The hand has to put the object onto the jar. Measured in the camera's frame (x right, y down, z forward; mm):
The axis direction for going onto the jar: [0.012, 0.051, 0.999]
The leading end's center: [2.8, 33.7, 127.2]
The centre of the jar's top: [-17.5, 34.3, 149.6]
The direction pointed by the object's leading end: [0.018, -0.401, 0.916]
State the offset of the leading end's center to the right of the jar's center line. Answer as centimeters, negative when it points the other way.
2.06
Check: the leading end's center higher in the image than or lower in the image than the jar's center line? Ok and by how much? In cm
lower, 0.06 cm
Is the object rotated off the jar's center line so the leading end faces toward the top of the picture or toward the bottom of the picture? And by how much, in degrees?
up, 26.6°
